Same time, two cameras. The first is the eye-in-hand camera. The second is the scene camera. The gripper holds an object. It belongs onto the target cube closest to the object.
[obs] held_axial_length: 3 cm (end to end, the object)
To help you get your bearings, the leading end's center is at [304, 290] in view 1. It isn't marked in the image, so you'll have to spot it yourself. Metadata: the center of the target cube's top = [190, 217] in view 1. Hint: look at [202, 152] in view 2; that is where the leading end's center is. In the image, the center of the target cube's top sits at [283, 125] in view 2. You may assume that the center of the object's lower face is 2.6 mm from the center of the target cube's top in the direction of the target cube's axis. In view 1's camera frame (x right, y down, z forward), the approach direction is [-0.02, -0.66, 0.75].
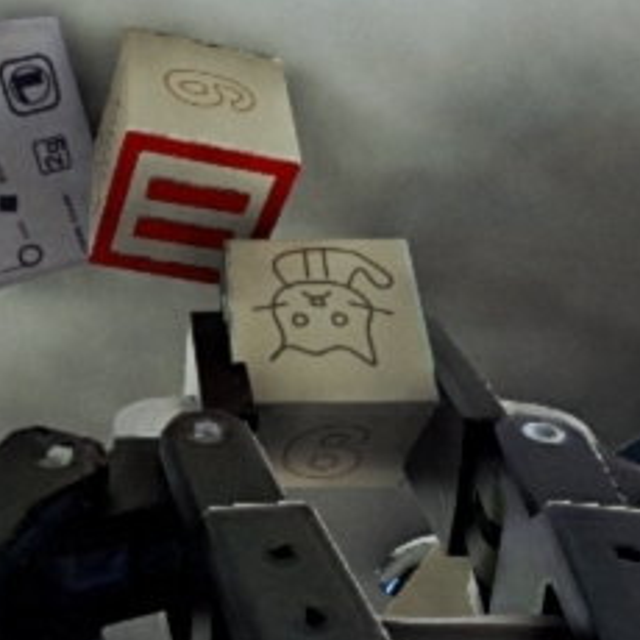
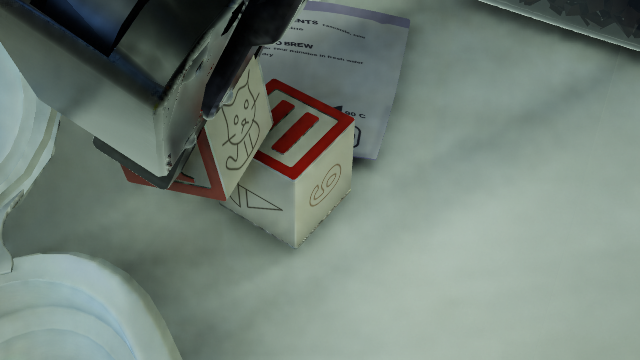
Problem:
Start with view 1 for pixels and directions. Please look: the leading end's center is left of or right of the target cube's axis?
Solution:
right
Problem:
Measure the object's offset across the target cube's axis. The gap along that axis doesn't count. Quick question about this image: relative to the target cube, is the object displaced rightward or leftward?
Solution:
It's displaced rightward.
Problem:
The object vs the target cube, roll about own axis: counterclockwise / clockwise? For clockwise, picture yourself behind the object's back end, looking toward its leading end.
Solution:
counterclockwise
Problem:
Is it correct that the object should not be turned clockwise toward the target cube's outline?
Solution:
No
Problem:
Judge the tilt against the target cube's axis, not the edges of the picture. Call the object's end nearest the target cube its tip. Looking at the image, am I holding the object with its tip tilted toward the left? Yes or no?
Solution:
No
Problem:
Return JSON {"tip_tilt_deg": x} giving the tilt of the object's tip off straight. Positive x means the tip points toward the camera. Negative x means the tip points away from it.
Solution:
{"tip_tilt_deg": 9}
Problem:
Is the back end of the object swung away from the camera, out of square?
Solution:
Yes
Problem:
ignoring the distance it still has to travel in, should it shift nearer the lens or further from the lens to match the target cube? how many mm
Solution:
nearer the lens, 18.0 mm
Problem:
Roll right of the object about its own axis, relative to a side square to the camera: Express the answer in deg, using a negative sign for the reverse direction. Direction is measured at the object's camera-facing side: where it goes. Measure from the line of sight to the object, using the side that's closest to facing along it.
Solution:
11
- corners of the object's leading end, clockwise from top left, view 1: [222, 238], [406, 236], [375, 335], [214, 337]
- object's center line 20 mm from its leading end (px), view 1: [317, 391]
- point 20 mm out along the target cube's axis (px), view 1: [197, 304]
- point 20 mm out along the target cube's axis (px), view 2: [282, 70]
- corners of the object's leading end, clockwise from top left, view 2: [180, 109], [274, 124], [227, 202], [126, 181]
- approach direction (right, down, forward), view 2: [-0.02, 0.66, 0.75]
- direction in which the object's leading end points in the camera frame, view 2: [0.13, 0.70, 0.70]
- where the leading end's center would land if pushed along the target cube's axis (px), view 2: [203, 159]
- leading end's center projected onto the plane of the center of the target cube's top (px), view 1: [302, 279]
